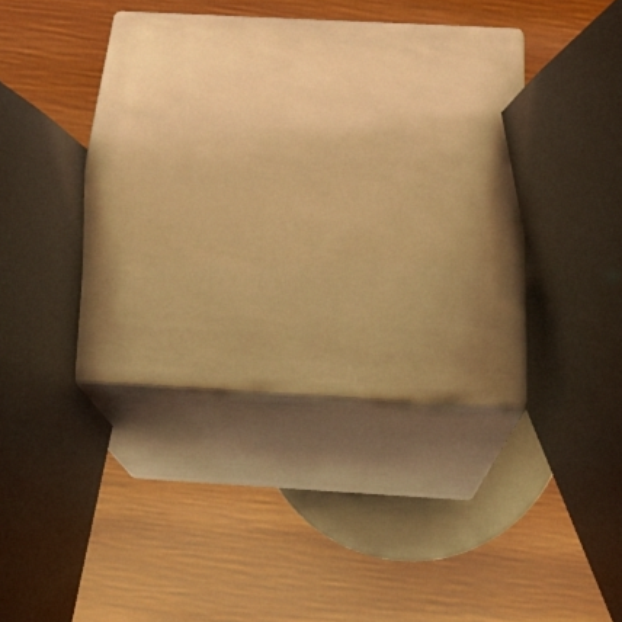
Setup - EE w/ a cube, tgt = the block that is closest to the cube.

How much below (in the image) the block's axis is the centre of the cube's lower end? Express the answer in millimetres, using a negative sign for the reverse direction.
-5.8
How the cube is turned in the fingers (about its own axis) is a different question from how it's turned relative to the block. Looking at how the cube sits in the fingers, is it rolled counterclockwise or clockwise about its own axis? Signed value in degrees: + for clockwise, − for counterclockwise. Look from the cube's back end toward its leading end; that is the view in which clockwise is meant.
9
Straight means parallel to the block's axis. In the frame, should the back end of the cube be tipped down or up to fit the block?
down
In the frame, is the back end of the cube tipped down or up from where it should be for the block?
up
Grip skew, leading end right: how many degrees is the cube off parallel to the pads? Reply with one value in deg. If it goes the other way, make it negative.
0
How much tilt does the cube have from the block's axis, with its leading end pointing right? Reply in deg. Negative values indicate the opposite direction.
2
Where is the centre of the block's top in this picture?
(412, 397)
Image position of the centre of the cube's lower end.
(313, 336)
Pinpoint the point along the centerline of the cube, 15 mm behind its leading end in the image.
(308, 271)
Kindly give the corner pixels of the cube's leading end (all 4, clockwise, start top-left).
(172, 192), (476, 208), (474, 502), (130, 479)
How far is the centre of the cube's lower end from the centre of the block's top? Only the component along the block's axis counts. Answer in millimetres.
Unclear when looking along the axis: probably 1 to 12 mm. A look from the side would help.
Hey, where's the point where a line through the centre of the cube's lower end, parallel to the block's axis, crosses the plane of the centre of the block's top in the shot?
(312, 338)
